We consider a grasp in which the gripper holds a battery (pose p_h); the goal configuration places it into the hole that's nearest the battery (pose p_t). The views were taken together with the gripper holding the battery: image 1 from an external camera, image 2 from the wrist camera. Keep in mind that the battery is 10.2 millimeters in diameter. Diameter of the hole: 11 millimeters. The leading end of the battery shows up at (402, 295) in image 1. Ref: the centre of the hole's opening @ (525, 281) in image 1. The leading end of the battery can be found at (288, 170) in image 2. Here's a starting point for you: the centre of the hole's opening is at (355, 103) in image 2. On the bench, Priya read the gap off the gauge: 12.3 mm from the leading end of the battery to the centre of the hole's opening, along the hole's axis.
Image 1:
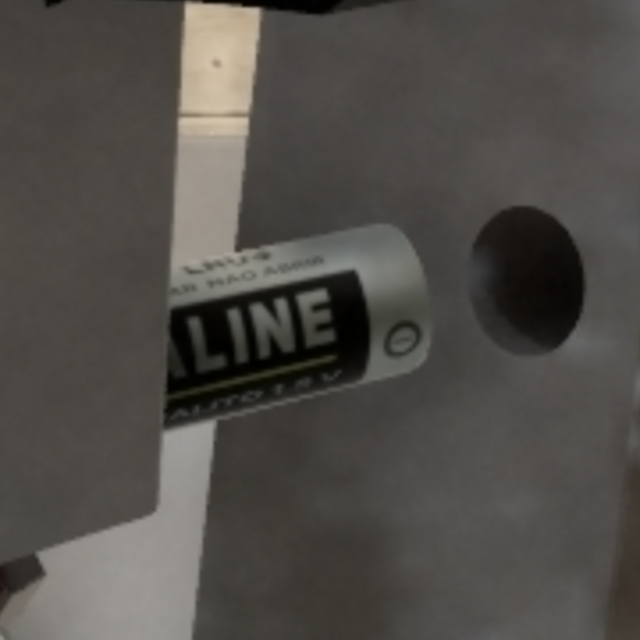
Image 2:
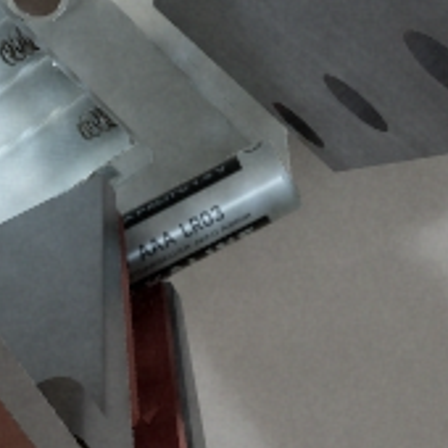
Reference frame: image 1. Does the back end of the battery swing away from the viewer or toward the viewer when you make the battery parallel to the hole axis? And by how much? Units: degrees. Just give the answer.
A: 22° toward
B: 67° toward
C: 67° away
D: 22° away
A
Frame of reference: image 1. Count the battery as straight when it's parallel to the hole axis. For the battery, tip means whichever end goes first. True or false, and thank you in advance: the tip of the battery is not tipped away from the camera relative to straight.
True
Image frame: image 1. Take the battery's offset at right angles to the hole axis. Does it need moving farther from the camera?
No.
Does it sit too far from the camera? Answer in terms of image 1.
Yes.
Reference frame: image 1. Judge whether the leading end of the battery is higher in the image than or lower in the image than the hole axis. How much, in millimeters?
Higher, 0.3 mm
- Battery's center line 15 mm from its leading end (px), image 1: (191, 343)
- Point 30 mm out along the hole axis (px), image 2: (200, 276)
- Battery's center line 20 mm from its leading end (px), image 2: (151, 241)
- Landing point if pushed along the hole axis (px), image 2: (351, 99)
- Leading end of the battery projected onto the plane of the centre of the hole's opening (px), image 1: (517, 278)
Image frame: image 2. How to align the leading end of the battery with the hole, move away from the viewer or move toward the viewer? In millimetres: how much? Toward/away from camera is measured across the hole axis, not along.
Away, 0.1 mm
